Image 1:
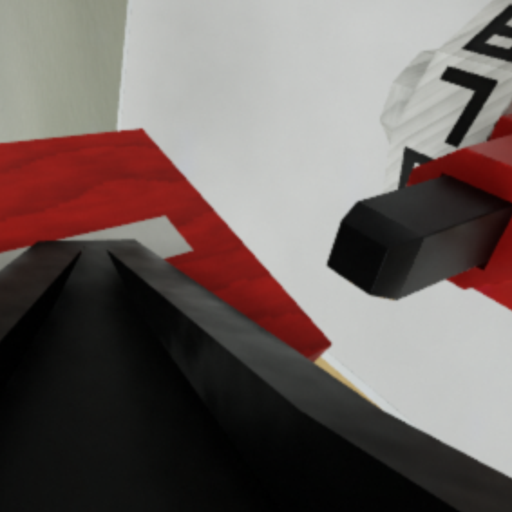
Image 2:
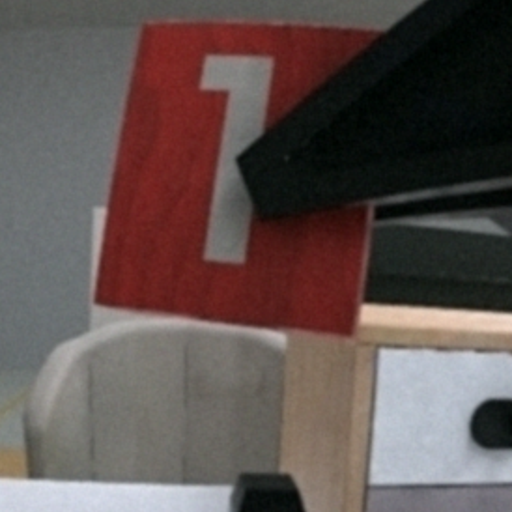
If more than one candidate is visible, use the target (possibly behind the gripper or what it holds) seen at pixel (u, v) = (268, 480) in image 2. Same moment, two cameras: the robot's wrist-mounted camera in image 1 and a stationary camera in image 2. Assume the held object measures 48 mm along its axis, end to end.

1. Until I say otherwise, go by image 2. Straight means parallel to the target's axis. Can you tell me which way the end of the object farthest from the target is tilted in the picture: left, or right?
Right
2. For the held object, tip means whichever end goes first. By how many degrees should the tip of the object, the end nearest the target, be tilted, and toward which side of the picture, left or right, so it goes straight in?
5° to the right
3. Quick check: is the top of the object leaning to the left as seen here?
No.
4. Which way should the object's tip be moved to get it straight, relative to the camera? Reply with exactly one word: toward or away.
away
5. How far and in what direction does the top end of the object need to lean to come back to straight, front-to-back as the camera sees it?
7° toward the camera
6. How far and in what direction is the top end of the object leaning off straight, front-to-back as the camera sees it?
7° away from the camera
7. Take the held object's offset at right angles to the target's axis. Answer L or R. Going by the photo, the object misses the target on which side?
L
